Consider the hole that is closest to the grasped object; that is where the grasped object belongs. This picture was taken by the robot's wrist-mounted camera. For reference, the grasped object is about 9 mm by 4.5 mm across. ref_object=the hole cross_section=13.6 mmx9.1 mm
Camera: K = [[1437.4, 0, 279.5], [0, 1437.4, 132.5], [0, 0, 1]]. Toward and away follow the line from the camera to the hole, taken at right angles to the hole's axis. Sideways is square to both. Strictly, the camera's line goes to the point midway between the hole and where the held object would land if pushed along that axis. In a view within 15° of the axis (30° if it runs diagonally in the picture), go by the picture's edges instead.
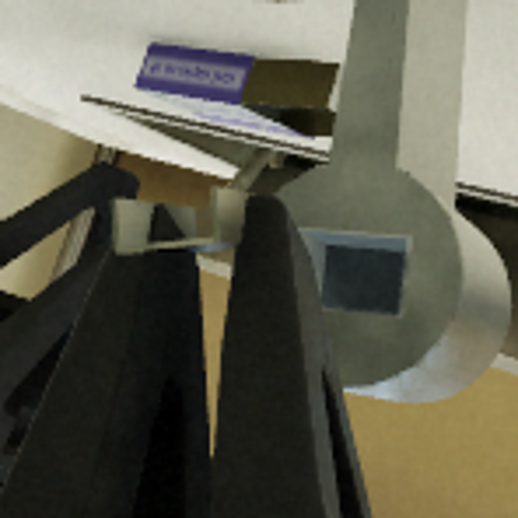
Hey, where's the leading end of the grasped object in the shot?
(235, 225)

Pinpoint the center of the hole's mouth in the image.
(348, 272)

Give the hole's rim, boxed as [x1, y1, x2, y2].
[290, 230, 407, 315]

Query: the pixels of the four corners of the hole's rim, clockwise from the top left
(299, 230), (407, 239), (399, 315), (290, 304)

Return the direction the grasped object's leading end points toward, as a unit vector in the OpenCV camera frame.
[0.20, 0.08, 0.98]

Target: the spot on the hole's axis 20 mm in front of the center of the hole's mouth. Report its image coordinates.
(299, 248)

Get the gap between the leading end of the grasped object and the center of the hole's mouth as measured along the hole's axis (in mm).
35.6 mm

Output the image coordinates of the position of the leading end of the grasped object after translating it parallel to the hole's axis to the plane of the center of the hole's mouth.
(334, 272)

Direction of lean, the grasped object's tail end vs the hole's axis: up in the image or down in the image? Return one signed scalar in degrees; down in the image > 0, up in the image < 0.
5

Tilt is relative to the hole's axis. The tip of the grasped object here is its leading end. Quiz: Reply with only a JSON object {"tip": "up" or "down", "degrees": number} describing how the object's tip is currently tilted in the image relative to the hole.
{"tip": "up", "degrees": 5}

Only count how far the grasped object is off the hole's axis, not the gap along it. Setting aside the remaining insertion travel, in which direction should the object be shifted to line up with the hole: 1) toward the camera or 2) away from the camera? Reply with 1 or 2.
1

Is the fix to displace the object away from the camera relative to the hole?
No

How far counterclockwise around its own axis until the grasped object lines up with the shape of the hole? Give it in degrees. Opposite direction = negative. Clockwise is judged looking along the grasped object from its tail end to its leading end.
-11

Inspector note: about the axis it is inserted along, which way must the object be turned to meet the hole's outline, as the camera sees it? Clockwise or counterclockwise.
clockwise

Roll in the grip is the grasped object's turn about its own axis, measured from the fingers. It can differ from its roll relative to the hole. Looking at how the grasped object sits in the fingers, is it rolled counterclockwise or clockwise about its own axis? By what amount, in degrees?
Counterclockwise, 1°

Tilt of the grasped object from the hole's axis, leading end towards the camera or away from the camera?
Away

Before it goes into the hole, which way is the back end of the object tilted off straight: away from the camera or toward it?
The back end is tilted 10° toward the camera.
